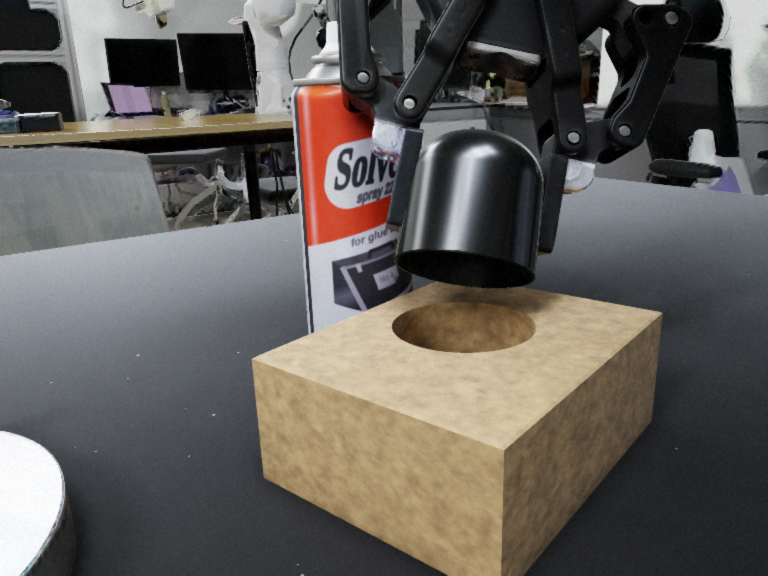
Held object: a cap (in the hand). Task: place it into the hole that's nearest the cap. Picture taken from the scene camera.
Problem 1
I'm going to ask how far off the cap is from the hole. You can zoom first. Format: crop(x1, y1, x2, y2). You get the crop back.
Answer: crop(290, 110, 610, 430)
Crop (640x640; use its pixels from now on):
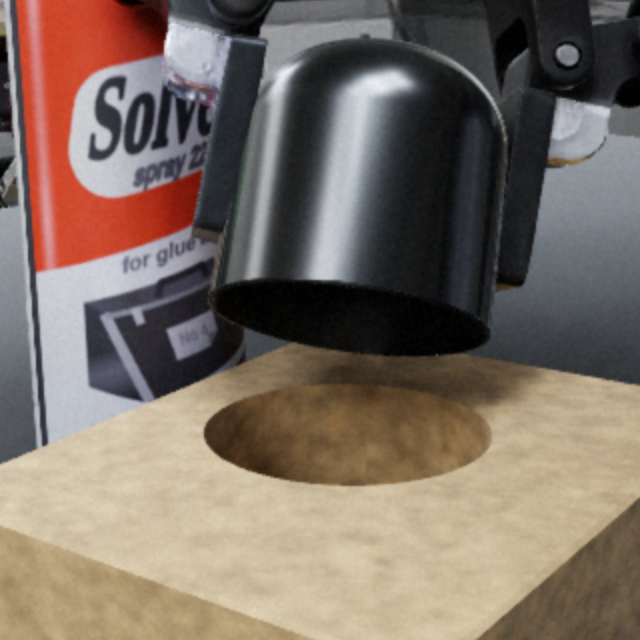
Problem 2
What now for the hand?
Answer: Tilt the cap's upper end 7° left and 29° to the near side, pivoting on its leading end. Then push it straight in.
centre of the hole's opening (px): (346, 429)
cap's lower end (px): (346, 322)
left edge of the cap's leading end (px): (208, 305)
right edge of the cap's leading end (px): (489, 340)
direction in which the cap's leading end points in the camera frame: [-0.16, 0.97, -0.19]
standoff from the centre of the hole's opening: 0.0217 m
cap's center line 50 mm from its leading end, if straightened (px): (347, 49)
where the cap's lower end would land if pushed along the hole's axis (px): (346, 430)
